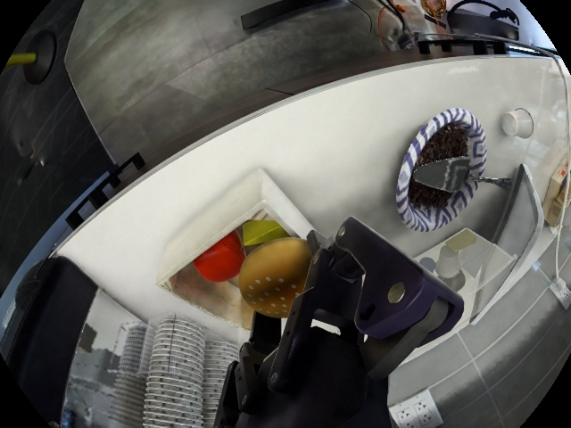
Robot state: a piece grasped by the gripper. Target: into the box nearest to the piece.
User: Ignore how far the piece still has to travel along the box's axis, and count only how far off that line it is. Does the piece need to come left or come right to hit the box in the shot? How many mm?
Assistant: Left, 27 mm
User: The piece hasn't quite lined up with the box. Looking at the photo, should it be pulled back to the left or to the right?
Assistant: It should be pulled back to the left.
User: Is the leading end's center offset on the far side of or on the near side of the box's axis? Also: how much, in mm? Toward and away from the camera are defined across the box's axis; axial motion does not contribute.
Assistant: 36 mm to the near side
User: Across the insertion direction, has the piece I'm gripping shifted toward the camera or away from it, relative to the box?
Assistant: It has shifted toward the camera.
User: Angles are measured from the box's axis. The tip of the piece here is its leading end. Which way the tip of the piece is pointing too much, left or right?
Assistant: It points too much to the right.
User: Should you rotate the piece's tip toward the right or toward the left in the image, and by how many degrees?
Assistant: Toward the left, 2.2°
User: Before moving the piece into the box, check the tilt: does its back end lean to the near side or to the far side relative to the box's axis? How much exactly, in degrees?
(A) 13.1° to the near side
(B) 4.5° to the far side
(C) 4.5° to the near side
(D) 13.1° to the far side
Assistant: A
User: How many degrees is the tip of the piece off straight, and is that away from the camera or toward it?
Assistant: 13.1°, away from the camera
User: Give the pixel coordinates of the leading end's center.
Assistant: (286,277)
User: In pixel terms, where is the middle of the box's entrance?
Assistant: (254,290)
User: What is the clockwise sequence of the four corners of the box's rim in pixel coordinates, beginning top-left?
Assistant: (160,285), (263,207), (341,286), (250,331)
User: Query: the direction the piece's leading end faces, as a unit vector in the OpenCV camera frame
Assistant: [-0.11, -0.36, 0.93]
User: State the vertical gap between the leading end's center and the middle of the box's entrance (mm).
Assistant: 19
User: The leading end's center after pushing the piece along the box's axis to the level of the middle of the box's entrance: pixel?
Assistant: (282,259)
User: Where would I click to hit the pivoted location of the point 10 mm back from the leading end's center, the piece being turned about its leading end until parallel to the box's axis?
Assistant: (288,288)
